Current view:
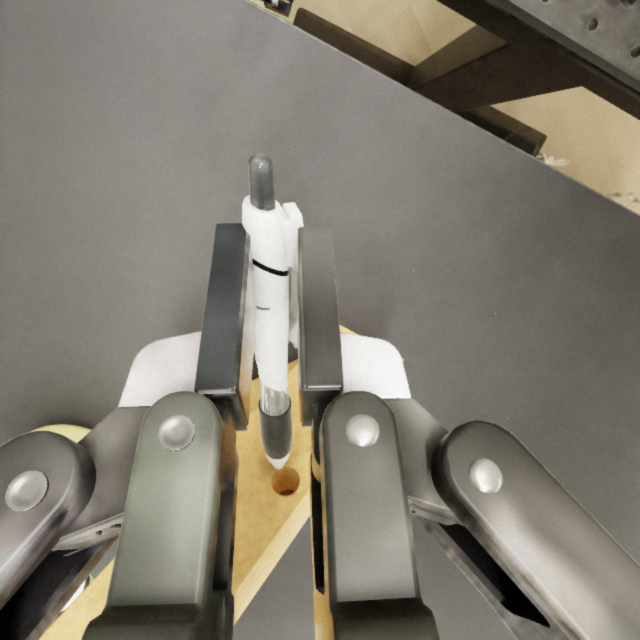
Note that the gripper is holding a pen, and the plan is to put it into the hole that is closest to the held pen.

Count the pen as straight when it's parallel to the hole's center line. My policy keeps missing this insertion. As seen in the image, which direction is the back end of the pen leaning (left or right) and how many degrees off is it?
Right, 2 degrees
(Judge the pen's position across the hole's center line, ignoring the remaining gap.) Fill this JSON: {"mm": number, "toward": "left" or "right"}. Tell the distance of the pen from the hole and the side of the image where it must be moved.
{"mm": 2.2, "toward": "right"}
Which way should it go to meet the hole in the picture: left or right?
Right
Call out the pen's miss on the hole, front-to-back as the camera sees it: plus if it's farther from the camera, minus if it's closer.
+7.0 mm
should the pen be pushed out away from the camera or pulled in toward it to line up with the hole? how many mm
pulled in toward the camera, 7.0 mm
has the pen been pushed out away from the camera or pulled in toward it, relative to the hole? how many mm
pushed out away from the camera, 7.0 mm
